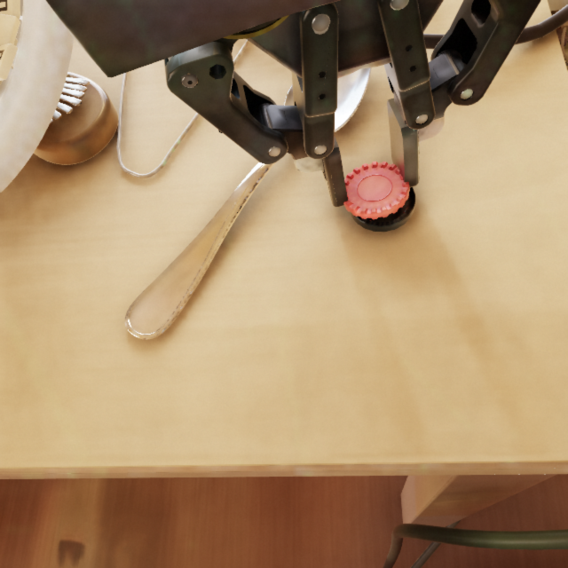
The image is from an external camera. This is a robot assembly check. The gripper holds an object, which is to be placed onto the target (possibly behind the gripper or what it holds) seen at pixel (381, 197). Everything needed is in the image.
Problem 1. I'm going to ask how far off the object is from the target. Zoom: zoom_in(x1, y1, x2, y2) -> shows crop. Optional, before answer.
zoom_in(320, 130, 450, 260)
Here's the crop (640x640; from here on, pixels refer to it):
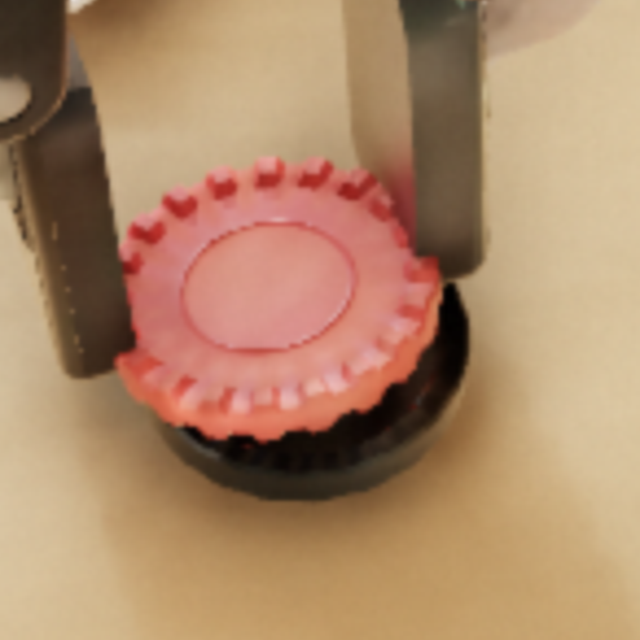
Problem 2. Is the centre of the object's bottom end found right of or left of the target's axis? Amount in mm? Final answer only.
Left, 2.9 mm
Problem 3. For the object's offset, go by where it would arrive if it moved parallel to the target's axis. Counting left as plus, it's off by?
2.9 mm
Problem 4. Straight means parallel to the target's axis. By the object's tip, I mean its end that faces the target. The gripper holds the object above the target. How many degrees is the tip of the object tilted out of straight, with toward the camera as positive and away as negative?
+7°
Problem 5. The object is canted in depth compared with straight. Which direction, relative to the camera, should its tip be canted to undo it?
Away from the camera
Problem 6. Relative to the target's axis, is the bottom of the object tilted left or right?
Right
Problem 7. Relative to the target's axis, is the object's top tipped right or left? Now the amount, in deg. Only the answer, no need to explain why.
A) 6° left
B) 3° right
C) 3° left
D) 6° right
A
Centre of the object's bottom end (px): (271, 313)
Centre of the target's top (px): (301, 334)
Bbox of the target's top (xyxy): [136, 202, 470, 473]
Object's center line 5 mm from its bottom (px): (265, 279)
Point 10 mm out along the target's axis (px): (303, 274)
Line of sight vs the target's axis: 34°
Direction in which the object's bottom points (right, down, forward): [0.24, 0.53, 0.81]
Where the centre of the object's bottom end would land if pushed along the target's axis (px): (271, 333)
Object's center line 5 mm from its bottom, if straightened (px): (271, 283)
